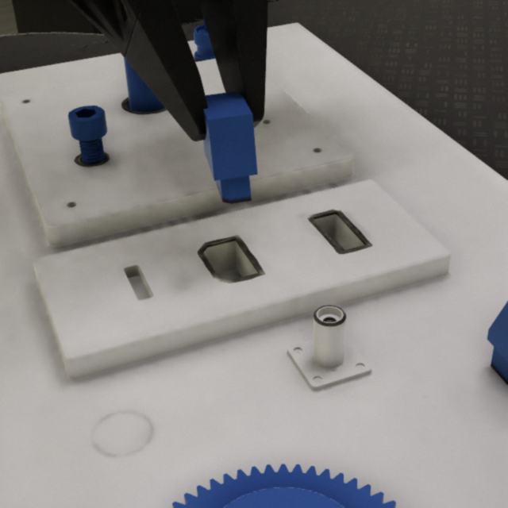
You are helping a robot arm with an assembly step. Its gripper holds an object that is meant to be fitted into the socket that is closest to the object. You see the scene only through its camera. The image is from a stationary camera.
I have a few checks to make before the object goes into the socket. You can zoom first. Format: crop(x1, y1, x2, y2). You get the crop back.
crop(90, 90, 360, 360)
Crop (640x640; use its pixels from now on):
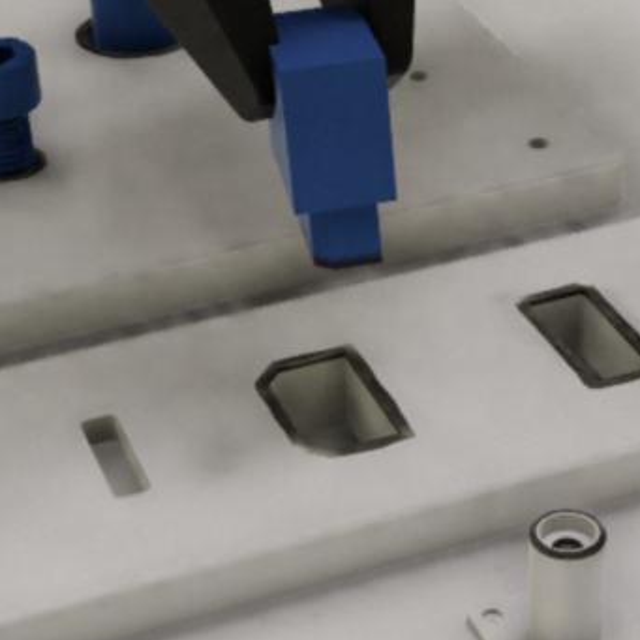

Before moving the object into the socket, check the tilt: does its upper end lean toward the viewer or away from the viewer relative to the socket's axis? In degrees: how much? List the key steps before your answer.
Bottom at [339, 240]
20 mm back along its center line: [323, 85]
If it were straight, that would be at [331, 91]
The difference has a component of 8.4 px away from the viewer
At about 3.81 px/mm, that's 8.4 / 3.81 = 2.2 mm
Its upper end leans asin(2.2 / 20) = 6° that way, so its bottom points toward the viewer
=> 6 degrees away

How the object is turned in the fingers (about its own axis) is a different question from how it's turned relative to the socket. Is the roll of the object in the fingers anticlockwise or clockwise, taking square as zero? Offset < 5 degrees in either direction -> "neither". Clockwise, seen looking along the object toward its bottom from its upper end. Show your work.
Across its bottom, its midline runs from [306, 244] to [370, 235]
Square in the fingers, that would run from [308, 247] to [369, 232]
So it's rolled about 12° clockwise
=> Clockwise

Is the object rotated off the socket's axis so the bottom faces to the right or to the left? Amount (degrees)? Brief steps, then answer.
Bottom at [339, 240]
20 mm back along its center line: [323, 85]
If it were straight, that would be at [331, 91]
The difference has a component of 7.5 px to the left
At about 8.55 px/mm, that's 7.5 / 8.55 = 0.9 mm
Its upper end leans asin(0.9 / 20) = 3° that way, so its bottom points to the right
=> 3 degrees right

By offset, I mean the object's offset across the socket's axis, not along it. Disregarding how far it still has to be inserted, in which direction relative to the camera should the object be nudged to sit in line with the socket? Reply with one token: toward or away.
toward

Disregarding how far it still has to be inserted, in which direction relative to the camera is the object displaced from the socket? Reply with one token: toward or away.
away

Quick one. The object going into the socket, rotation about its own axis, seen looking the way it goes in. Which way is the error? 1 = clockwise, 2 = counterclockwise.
1

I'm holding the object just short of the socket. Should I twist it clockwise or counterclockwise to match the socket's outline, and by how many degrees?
Counterclockwise, 11 degrees.

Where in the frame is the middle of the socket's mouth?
[329, 402]

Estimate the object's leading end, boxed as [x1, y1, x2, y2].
[300, 210, 381, 269]

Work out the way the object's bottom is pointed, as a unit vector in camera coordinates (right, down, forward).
[0.08, 0.88, 0.48]

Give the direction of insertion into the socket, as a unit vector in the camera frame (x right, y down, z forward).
[0.03, 0.82, 0.57]

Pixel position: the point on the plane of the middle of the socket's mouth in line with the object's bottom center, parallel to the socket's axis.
[346, 380]

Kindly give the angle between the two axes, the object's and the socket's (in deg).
7
